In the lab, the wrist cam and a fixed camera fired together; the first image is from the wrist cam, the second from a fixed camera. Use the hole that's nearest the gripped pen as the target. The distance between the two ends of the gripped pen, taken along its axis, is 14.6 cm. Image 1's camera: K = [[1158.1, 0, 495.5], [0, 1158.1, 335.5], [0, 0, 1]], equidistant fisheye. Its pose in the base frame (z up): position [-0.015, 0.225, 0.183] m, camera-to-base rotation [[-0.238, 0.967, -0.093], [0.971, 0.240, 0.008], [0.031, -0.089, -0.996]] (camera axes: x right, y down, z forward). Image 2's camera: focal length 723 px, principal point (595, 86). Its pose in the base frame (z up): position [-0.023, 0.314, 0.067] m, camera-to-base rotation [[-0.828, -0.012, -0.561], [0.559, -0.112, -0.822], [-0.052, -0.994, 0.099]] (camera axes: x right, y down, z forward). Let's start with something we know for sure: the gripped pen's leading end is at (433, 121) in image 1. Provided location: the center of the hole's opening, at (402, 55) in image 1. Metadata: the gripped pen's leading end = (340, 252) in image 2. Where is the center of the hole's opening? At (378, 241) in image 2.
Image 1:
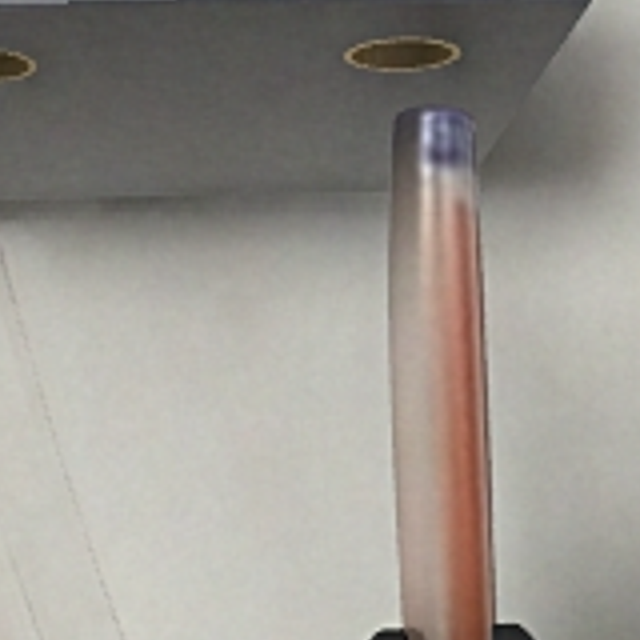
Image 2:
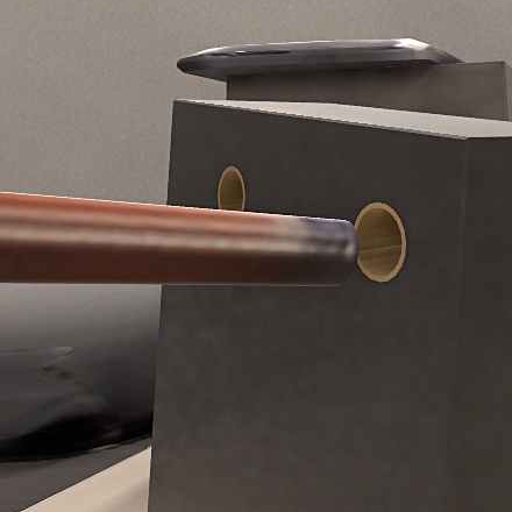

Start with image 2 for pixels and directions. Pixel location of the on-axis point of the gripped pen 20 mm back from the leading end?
(181, 245)
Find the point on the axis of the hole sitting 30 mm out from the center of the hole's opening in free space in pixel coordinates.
(147, 274)
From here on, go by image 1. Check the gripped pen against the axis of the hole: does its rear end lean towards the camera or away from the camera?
Towards
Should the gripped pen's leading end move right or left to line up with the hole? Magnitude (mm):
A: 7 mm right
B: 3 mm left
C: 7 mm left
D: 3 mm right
B
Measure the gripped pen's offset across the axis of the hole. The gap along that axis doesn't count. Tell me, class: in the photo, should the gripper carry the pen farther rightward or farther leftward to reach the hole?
It should carry it farther leftward.
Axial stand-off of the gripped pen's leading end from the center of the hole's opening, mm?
8 mm
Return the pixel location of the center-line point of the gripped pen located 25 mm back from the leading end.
(439, 334)
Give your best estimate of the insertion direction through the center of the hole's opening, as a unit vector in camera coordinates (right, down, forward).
[-0.04, -1.00, 0.09]
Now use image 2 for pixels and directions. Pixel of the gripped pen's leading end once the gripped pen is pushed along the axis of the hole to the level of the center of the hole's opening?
(391, 245)
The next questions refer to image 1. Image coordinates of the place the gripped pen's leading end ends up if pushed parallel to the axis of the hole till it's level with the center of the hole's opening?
(431, 55)
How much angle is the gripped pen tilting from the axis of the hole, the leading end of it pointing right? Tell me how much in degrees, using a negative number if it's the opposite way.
0.5
